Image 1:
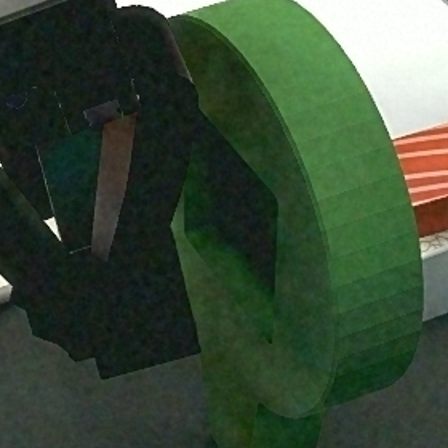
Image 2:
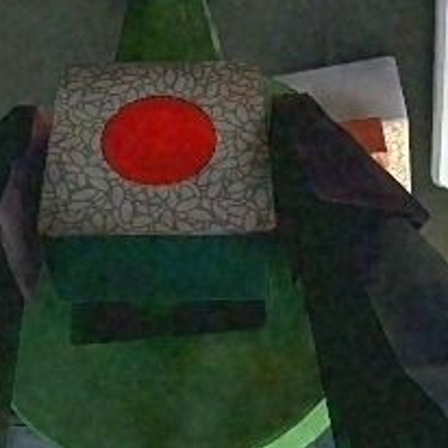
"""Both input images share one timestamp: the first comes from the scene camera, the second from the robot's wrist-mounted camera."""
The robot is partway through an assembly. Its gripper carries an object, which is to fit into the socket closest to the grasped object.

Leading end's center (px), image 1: (167, 229)
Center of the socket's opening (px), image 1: (228, 219)
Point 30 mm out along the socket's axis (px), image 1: (89, 265)
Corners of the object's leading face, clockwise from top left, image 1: (131, 103), (171, 222), (203, 356), (163, 235)
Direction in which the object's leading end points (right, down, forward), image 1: [0.96, -0.27, -0.06]
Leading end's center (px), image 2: (163, 210)
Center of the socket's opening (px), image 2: (164, 239)
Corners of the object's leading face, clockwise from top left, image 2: (74, 134), (255, 132), (271, 301), (53, 303)
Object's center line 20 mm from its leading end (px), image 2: (158, 140)
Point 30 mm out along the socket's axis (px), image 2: (111, 172)
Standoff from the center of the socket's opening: 11.6 mm
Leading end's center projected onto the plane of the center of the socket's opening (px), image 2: (180, 233)
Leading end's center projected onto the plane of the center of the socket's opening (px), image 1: (220, 211)
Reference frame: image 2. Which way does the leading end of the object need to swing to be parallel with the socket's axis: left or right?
Right
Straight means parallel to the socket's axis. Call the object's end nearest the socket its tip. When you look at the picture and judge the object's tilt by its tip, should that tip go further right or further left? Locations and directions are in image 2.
The tip should go further right.
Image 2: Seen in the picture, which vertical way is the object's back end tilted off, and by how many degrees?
Up, 10.4°
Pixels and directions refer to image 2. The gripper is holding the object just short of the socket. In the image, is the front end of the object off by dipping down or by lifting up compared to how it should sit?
down
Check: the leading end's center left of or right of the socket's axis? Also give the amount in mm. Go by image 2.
Right, 3.3 mm
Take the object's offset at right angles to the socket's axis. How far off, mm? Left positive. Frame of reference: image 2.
-3.3 mm
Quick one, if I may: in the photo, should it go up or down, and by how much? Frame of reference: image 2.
Down, 0.7 mm
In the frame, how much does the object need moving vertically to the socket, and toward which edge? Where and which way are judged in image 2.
0.7 mm, toward the bottom edge
